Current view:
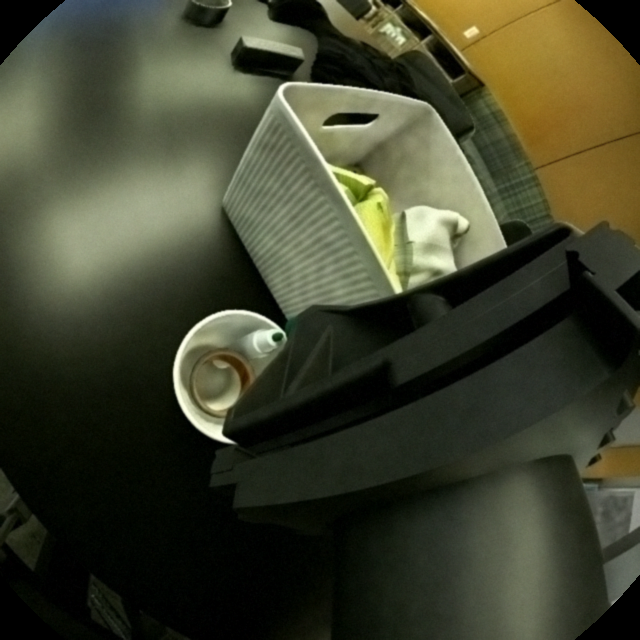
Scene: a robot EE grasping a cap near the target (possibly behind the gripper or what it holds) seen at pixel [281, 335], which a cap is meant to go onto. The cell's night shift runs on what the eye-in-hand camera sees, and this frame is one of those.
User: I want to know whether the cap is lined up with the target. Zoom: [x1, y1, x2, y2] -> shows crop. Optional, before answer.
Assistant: [240, 280, 340, 380]
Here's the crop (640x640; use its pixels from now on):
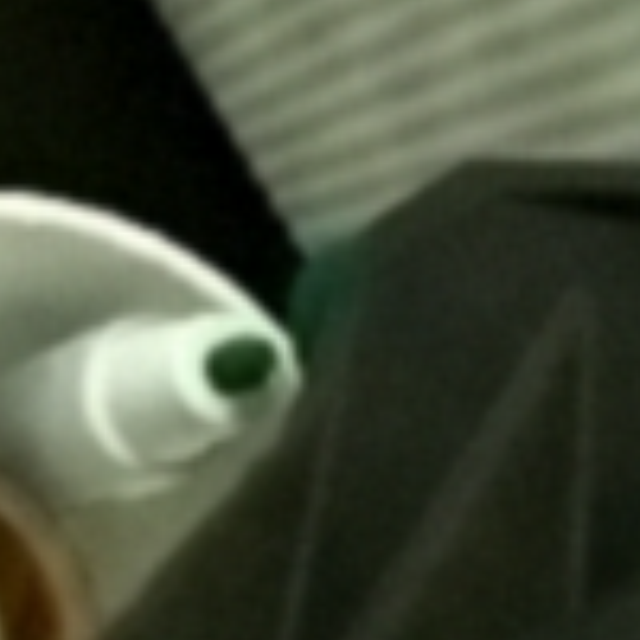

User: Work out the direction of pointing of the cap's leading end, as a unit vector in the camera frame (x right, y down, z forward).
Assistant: [-0.69, 0.18, 0.70]

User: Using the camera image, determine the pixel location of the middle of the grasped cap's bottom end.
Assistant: (362, 332)

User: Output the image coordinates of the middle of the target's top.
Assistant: (264, 356)

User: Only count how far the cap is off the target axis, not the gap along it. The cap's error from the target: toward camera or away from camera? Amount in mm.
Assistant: Away from camera, 4.4 mm.

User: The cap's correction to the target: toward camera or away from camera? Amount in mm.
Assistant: Toward camera, 4.4 mm.

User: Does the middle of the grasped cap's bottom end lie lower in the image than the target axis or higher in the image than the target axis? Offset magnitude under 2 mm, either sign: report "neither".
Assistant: neither

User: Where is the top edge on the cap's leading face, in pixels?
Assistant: (340, 236)

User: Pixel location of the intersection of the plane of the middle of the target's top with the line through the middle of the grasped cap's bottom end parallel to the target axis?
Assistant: (304, 345)

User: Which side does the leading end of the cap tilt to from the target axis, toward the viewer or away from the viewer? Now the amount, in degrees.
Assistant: toward, 9.2°

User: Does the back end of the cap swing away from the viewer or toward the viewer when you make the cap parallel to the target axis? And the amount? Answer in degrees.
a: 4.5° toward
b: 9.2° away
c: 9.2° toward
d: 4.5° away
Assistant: c
